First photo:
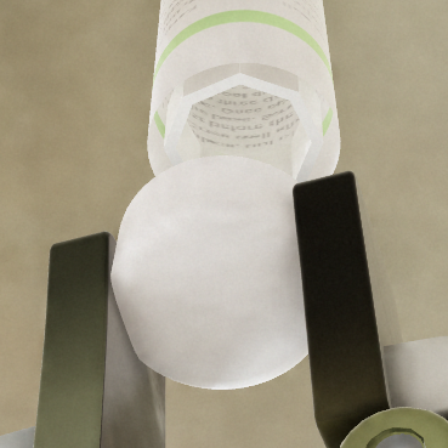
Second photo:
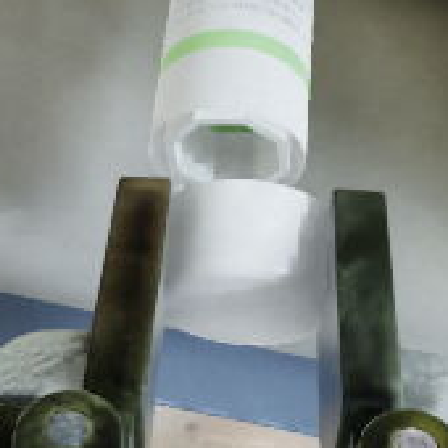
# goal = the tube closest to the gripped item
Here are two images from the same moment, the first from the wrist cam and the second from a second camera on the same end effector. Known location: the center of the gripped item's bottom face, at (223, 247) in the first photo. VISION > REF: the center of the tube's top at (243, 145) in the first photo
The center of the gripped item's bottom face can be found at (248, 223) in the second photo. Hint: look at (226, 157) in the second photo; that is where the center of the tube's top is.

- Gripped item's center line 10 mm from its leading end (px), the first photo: (220, 287)

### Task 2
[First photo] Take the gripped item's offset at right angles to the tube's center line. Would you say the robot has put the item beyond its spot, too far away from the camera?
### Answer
Yes
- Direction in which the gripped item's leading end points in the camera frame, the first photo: [0.00, -0.44, 0.90]
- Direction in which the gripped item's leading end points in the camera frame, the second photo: [0.08, -0.85, 0.52]
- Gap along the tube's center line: 15.0 mm
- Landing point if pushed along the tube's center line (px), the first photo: (225, 184)
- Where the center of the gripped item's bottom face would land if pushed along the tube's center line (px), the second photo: (253, 140)

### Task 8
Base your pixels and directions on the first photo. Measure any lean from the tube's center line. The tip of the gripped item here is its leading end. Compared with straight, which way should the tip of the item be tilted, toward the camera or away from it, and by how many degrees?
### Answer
Toward the camera, 5°

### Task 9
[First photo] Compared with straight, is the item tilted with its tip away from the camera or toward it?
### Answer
It's tilted with its tip away from the camera.
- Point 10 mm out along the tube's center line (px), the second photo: (222, 211)

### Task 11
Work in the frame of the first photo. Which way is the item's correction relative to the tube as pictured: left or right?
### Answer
Right

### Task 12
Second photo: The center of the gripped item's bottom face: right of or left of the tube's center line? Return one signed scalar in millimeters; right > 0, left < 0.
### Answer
3.8

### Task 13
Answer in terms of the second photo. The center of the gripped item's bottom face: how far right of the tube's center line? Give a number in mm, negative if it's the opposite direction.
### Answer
3.8
